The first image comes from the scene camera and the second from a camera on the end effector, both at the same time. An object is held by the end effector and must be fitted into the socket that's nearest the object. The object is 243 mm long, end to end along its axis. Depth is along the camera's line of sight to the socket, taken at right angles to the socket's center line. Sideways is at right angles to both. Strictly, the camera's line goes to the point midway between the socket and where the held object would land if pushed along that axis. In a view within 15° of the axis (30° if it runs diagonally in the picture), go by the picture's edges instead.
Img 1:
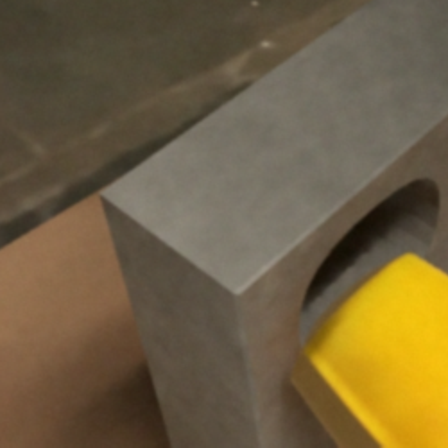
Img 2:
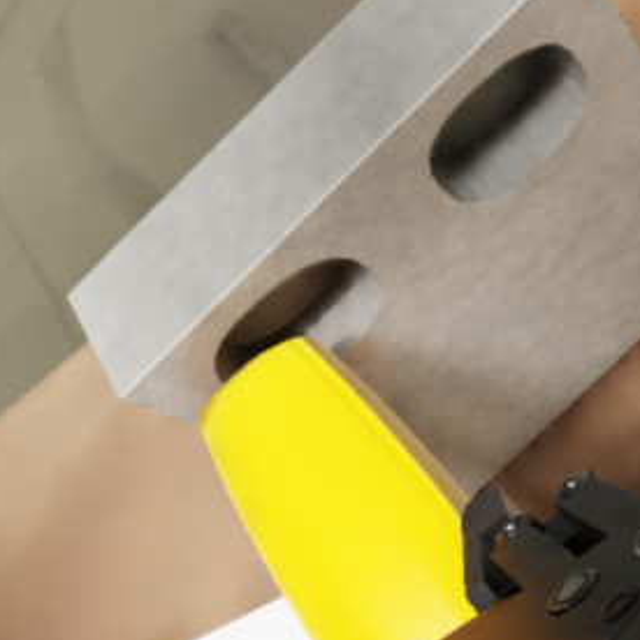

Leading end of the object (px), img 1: (339, 304)
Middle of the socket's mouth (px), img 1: (373, 266)
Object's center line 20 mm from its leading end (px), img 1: (441, 399)
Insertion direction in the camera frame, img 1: [-0.79, -0.44, 0.43]
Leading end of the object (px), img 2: (253, 374)
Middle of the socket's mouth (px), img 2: (301, 330)
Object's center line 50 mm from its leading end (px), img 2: (421, 608)
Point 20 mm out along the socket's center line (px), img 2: (354, 408)
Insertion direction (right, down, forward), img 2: [-0.54, -0.63, 0.56]
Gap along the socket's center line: 2.6 mm
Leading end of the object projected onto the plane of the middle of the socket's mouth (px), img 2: (247, 363)
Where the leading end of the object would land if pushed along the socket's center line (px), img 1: (326, 294)

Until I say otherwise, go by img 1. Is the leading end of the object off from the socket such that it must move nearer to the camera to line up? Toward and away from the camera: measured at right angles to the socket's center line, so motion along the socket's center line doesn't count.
No

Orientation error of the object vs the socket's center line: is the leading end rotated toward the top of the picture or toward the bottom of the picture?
Up

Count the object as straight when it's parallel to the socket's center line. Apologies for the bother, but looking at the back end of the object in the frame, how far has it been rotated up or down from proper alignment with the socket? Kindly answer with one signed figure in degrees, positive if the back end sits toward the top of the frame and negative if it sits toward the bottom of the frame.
-7°

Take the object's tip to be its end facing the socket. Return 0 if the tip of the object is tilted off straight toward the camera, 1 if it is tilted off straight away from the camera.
0

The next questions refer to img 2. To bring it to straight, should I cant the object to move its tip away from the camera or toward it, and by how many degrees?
Tip away from the camera, 13°

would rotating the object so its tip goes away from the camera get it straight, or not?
yes

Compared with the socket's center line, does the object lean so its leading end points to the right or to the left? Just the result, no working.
Left

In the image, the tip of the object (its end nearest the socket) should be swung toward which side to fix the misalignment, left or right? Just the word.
right
